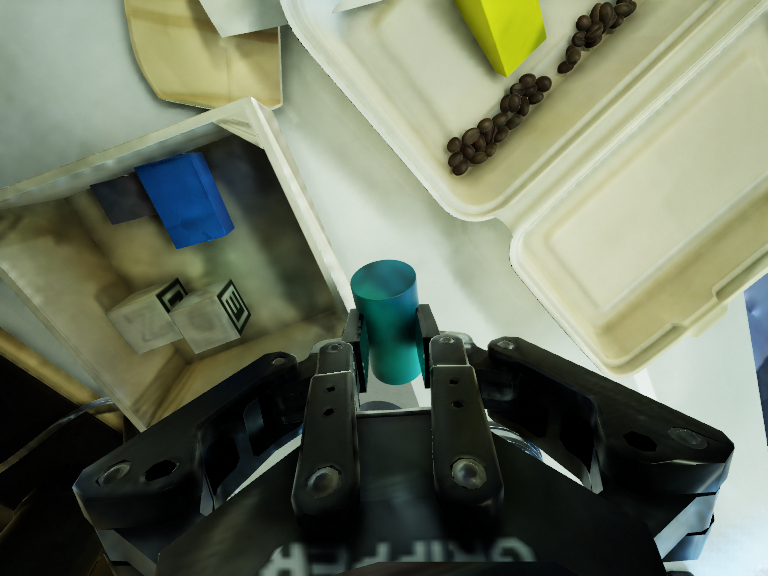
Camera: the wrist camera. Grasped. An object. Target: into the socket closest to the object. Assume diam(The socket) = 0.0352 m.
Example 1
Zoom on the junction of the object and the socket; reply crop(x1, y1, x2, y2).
crop(300, 210, 620, 530)
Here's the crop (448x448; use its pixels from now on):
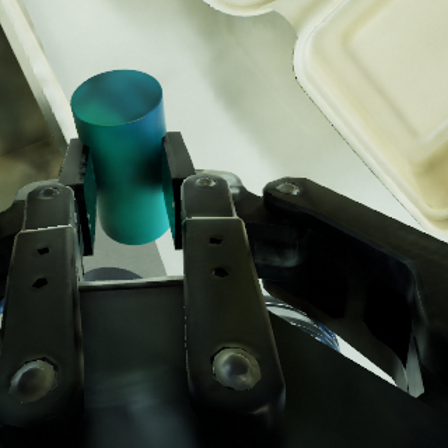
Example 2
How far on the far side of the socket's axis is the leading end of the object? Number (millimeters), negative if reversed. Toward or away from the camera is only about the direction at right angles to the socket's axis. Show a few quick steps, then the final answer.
Leading end at (136, 214), socket at (114, 296)
Gap along the axis ≈ 36.5 mm
Pushed straight in, it lands at (123, 288)
Its miss has a component of 9.6 px away from the camera
Scale that way ≈ 1.72 px/mm
Offset = 9.6 / 1.72 = 5.6 mm
=> 5.6
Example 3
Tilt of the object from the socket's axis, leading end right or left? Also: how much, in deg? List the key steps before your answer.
Leading end at (136, 214)
50 mm back along its center line: (119, 116)
If it were straight, that would be at (157, 94)
The difference has a component of 33.0 px left
At about 2.95 px/mm, that's 33.0 / 2.95 = 11.2 mm
Its back end leans asin(11.2 / 50) = 13° that way, so its leading end points right
=> 13° right
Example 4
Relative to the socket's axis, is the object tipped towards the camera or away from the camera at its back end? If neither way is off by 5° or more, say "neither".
Towards
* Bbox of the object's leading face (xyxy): [99, 185, 174, 246]
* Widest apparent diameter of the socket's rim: 87 px
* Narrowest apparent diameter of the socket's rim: 62 px
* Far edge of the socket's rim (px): (119, 267)
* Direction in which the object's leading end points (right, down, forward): [0.14, 0.78, 0.62]
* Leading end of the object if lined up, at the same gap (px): (127, 220)
